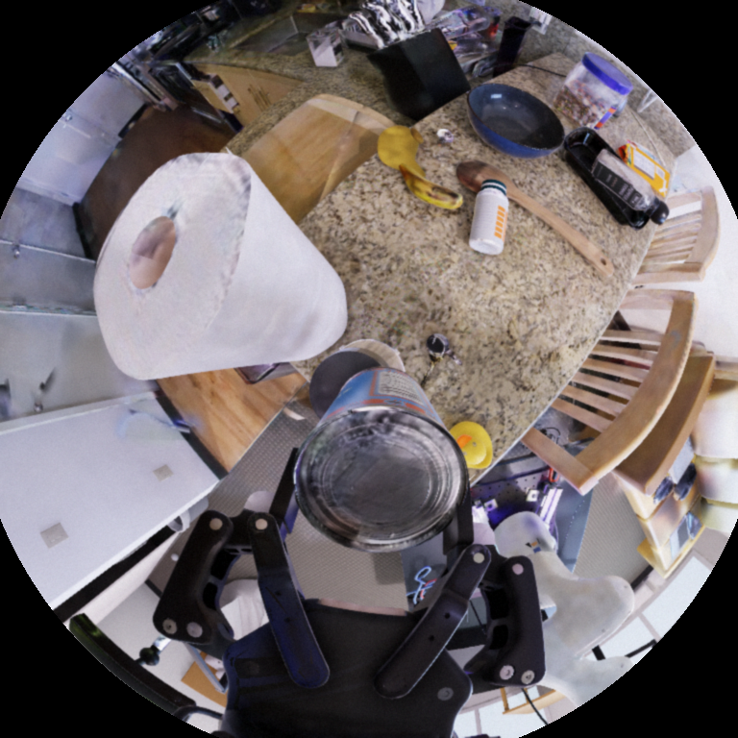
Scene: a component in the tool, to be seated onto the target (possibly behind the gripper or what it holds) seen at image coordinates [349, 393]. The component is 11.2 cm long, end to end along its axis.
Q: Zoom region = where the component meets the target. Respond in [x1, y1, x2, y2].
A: [270, 330, 520, 580]
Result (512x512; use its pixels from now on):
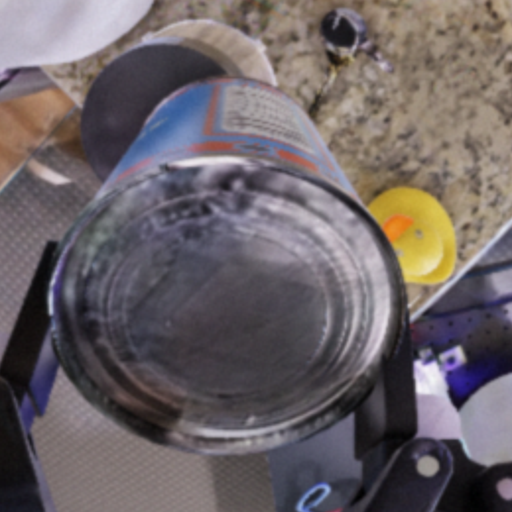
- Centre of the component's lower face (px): (229, 170)
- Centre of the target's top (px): (162, 130)
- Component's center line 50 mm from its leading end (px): (228, 219)
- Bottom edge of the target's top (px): (163, 214)
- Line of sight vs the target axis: 14°
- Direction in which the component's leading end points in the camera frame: [0.05, -0.14, 0.99]
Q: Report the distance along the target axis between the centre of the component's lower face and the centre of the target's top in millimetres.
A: Can't tell exactly when looking along the axis: probably 0 to 19 mm. A side view would settle it.
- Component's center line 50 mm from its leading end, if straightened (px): (219, 208)
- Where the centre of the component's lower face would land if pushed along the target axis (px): (231, 163)
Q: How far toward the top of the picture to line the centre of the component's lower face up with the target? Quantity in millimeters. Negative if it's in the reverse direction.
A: 13.1
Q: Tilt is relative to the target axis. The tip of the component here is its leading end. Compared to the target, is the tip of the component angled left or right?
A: Left.
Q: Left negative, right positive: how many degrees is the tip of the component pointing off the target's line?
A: -3°
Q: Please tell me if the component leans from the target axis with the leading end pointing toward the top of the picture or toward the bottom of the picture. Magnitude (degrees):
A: Up, 4°
